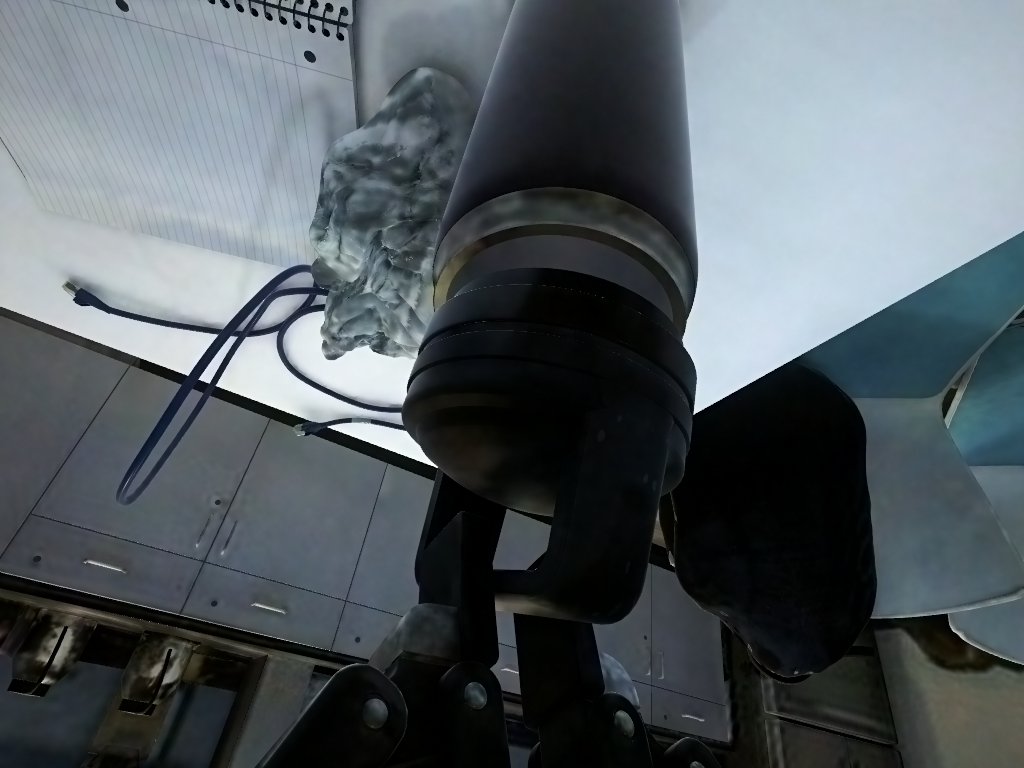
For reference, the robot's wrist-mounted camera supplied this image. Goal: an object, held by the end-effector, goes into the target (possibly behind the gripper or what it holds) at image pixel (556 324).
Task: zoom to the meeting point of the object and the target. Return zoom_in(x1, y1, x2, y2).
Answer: zoom_in(320, 60, 890, 630)
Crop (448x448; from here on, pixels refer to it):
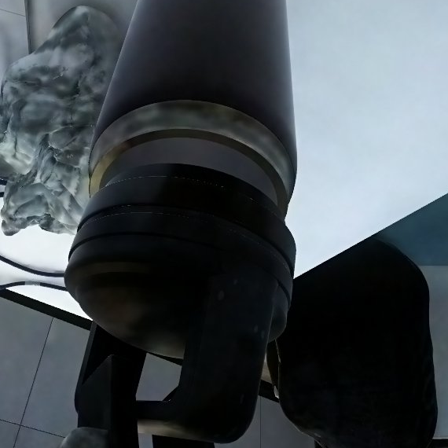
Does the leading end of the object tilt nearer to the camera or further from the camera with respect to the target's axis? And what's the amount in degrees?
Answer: Nearer, 8.7°
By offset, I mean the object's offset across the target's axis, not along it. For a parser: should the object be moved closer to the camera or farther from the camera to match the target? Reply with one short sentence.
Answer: It should be moved farther from the camera.
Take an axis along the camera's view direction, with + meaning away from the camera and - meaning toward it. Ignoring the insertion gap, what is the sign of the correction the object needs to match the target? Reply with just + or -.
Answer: +
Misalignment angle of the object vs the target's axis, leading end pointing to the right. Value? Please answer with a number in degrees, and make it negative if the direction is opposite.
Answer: 4.9
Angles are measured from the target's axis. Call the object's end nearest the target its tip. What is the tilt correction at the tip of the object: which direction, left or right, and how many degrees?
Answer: Left, 4.9°
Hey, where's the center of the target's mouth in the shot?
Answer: (185, 208)
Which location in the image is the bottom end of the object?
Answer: (190, 223)
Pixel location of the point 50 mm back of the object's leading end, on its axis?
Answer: (161, 352)
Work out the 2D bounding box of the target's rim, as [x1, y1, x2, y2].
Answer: [99, 137, 276, 259]
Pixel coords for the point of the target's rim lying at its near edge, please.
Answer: (193, 137)
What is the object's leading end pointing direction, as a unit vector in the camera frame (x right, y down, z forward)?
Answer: [0.23, -0.87, 0.43]
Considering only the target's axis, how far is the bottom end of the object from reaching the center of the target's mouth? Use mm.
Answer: 10.4 mm
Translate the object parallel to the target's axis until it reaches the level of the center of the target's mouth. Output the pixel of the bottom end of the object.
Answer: (192, 203)
